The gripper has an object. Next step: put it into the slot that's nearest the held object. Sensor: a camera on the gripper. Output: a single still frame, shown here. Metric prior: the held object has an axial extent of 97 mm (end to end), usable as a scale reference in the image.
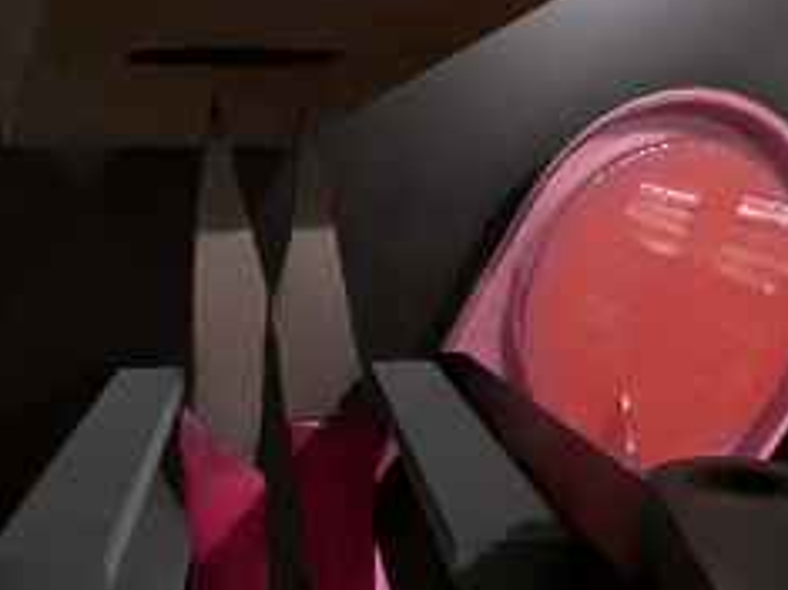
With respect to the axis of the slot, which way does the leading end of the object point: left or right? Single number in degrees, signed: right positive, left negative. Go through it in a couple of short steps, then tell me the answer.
Leading end at (257, 96)
50 mm back along its center line: (286, 560)
If it were straight, that would be at (289, 560)
The difference has a component of 3.0 px left
At about 7.81 px/mm, that's 3.0 / 7.81 = 0.4 mm
Its back end leans asin(0.4 / 50) = 0° that way
Answer: 0
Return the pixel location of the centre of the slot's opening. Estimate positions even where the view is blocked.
(237, 56)
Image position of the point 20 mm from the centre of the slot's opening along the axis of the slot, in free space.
(253, 273)
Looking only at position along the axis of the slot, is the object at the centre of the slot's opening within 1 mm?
No
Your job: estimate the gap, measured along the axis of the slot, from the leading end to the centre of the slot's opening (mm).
3.0
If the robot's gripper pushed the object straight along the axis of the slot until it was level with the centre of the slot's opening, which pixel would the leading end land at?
(254, 61)
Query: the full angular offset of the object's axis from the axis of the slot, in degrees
1
